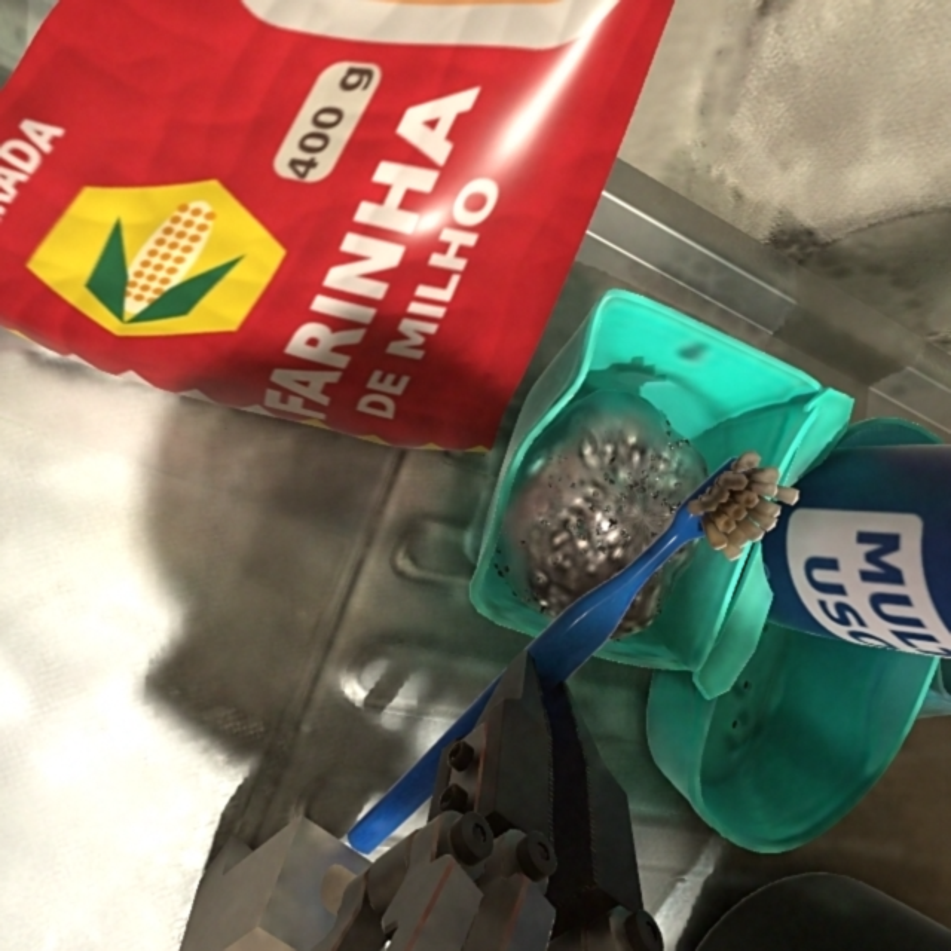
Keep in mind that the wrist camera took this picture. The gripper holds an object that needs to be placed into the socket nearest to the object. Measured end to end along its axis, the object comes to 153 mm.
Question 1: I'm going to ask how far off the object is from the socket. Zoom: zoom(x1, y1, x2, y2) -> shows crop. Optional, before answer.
zoom(230, 691, 490, 951)
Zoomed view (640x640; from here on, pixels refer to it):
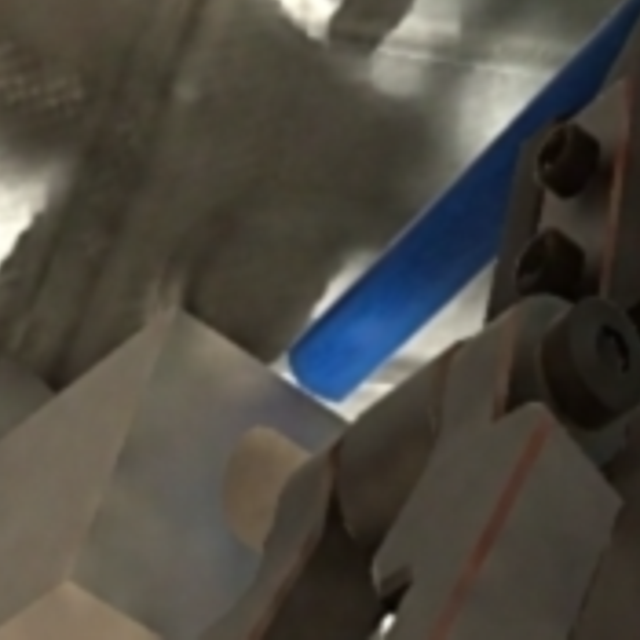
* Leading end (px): (310, 379)
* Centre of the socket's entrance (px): (283, 500)
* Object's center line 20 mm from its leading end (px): (421, 272)
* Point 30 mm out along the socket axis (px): (458, 384)
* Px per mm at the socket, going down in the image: 10.3
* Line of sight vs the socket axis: 39 degrees
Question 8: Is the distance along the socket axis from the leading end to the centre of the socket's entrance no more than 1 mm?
Yes
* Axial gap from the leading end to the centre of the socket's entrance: 0.6 mm
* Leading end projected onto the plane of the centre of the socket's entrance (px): (307, 381)
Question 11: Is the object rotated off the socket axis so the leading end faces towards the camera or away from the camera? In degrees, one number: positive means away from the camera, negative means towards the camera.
-8
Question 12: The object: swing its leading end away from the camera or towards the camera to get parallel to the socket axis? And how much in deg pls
8 degrees away
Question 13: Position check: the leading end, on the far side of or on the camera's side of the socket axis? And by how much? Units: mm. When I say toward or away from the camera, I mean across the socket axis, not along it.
9.2 mm to the far side
